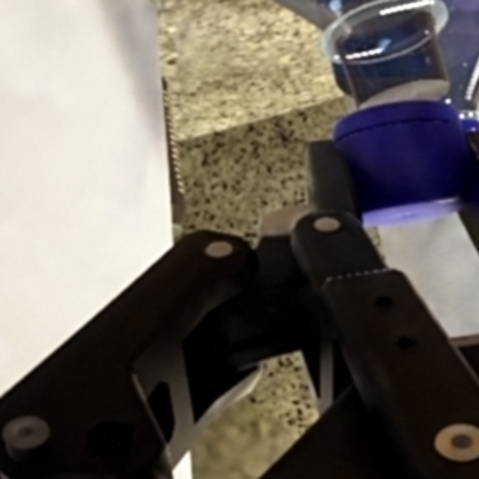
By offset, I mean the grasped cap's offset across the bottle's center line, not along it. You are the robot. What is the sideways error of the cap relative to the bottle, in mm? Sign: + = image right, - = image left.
-3.4 mm
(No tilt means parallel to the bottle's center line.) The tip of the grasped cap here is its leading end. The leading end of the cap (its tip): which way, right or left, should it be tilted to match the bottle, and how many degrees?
Left, 8°
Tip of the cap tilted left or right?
Right
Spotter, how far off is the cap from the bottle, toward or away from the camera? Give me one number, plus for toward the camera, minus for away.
+6.2 mm
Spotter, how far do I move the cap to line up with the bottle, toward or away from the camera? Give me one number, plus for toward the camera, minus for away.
-6.2 mm
